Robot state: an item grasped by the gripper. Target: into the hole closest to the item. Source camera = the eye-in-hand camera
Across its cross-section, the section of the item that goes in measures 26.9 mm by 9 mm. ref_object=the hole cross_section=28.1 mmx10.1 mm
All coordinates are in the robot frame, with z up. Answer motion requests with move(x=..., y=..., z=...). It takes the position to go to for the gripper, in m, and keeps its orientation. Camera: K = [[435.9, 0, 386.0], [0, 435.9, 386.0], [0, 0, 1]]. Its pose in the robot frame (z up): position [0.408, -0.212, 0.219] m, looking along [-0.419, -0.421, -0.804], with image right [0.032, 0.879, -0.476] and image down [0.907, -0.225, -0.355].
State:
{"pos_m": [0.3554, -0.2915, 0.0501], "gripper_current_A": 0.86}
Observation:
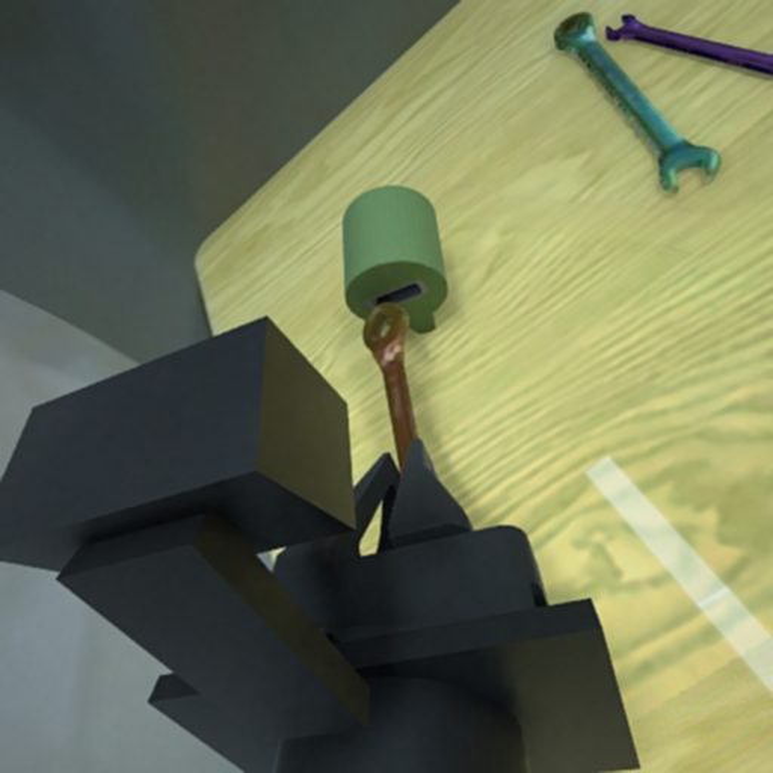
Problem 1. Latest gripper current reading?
0.86 A
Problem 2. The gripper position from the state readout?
[0.3554, -0.2915, 0.0501]
